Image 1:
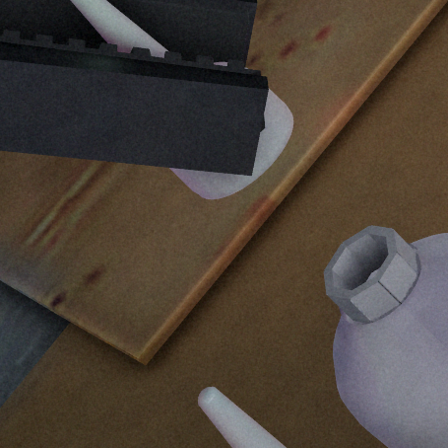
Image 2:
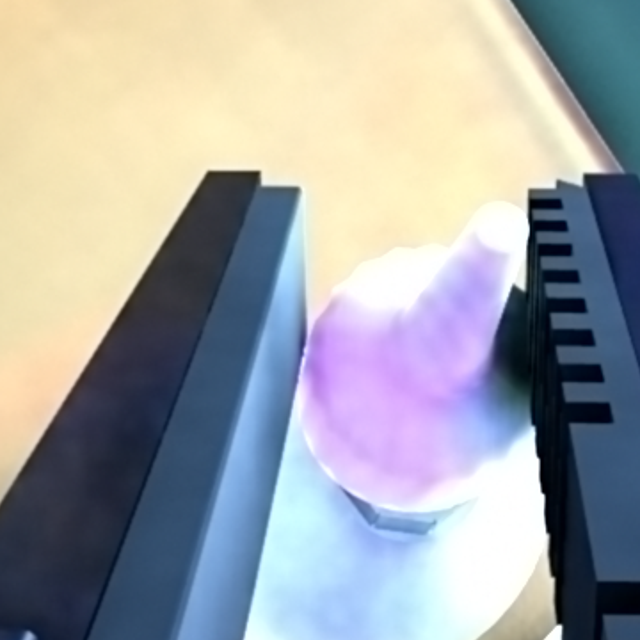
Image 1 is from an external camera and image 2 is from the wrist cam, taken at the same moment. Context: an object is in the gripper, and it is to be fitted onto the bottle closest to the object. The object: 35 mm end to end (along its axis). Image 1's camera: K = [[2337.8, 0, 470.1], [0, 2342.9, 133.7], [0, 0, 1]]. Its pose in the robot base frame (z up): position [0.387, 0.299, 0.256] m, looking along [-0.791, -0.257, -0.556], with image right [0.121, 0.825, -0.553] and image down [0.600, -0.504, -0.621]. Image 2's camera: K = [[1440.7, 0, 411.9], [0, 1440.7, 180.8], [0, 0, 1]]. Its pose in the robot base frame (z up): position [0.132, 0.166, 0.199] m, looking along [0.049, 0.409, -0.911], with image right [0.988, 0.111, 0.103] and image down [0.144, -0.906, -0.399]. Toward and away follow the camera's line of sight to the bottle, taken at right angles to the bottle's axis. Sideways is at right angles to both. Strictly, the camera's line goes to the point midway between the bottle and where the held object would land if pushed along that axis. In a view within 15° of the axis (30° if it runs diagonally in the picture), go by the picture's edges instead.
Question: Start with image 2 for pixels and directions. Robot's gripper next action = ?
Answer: Shift the object 2.6 mm right and 1.6 mm toward the top of the picture. Then push it straight on.
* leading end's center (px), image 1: (247, 154)
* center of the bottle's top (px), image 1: (359, 261)
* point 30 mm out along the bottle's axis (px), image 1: (226, 124)
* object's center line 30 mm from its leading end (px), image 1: (100, 11)
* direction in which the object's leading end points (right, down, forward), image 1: [0.56, 0.61, 0.57]
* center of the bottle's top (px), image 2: (414, 449)
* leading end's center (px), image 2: (410, 398)
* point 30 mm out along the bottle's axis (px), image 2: (460, 348)
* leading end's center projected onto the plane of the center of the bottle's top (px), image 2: (383, 467)
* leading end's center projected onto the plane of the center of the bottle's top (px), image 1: (347, 256)

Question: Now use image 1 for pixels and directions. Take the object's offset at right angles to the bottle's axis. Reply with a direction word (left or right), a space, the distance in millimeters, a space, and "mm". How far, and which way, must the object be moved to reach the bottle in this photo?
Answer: right 0.8 mm

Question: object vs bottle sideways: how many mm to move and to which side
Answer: 0.8 mm, right

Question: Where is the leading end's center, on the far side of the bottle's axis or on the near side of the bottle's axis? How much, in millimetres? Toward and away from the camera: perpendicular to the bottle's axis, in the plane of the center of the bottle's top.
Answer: far side, 3.0 mm

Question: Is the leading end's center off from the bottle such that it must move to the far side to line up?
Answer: no
